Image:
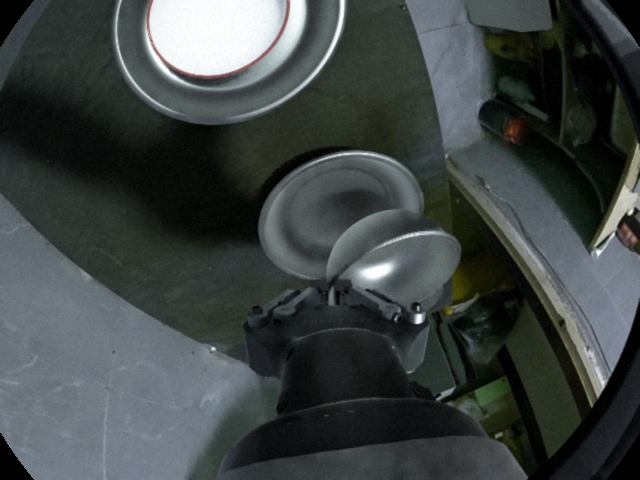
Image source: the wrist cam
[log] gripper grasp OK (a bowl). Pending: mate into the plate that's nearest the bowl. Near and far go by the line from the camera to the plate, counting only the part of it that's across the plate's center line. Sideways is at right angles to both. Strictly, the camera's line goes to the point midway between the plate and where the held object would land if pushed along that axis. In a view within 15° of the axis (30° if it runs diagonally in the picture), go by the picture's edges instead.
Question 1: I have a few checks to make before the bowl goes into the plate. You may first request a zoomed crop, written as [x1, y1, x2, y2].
[180, 40, 480, 340]
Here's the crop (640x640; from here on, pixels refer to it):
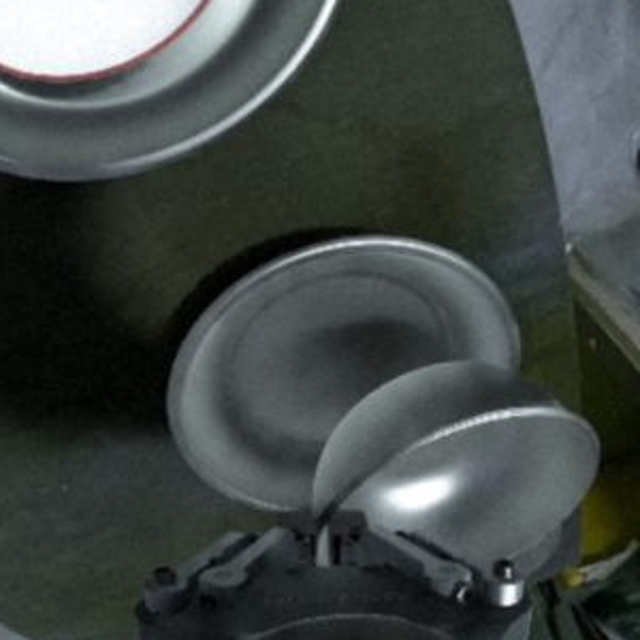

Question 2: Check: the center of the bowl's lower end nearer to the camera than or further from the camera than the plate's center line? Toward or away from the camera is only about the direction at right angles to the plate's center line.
Further

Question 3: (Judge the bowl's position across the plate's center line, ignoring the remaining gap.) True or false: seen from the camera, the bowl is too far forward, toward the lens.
False
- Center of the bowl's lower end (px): (422, 428)

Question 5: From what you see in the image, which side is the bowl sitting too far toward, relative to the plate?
The right

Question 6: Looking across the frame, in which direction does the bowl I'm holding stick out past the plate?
To the right.
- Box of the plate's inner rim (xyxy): [180, 252, 510, 511]
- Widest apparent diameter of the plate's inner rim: 338 px
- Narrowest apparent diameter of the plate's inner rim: 248 px

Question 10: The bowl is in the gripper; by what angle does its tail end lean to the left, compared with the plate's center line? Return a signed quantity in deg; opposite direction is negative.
-1
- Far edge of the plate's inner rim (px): (394, 497)
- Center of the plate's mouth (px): (354, 407)

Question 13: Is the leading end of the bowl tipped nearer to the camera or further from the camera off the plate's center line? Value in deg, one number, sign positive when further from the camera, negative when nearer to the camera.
-3

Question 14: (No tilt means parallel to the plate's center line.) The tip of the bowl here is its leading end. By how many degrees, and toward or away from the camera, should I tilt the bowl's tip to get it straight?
3 degrees, away from the camera.
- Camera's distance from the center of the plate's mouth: 24.9 cm
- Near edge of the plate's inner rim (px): (289, 269)
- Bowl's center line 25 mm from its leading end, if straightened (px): (440, 469)
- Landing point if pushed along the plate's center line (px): (412, 406)
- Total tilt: 4°
